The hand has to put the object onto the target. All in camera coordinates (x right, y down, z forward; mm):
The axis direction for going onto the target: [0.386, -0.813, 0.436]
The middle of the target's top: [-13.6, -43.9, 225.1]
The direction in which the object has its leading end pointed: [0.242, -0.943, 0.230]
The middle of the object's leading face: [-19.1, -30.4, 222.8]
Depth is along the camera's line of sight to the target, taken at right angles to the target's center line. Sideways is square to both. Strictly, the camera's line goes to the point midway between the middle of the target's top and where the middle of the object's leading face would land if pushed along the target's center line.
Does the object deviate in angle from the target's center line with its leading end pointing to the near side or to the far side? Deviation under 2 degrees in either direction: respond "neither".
Near side

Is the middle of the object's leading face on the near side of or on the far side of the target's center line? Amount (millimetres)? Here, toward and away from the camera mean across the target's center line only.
4.1 mm to the far side

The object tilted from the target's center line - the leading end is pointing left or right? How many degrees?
12.6 degrees left

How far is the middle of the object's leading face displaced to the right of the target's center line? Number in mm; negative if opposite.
+1.5
